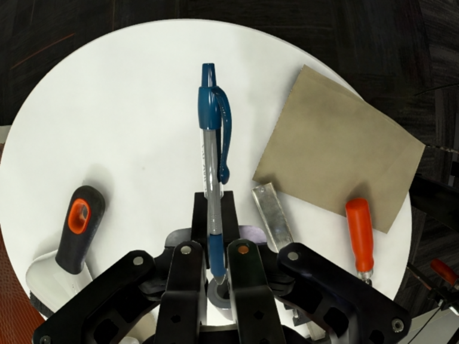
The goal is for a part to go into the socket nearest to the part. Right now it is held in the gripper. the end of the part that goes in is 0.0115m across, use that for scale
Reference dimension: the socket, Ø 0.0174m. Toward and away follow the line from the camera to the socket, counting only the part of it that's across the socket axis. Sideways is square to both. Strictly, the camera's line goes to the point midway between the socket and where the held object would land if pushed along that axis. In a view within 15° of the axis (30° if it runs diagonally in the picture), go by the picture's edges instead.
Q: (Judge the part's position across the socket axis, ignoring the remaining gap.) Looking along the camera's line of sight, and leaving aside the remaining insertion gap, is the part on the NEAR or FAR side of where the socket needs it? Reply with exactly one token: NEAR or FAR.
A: FAR

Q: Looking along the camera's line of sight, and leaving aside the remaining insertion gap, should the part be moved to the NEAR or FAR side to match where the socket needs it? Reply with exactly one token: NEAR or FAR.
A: NEAR

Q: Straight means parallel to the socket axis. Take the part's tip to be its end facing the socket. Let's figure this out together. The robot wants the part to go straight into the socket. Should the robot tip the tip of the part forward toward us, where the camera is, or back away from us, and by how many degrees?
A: Back away from us, 1.8 degrees.

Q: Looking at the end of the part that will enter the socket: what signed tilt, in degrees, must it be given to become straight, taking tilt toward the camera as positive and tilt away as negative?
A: -1.8°

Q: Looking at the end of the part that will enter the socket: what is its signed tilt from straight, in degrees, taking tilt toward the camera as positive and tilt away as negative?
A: 1.8°

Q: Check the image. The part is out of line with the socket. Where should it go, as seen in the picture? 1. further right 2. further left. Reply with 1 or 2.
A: 1

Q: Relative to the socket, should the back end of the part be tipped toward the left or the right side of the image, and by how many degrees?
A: Toward the left side, 15.7 degrees
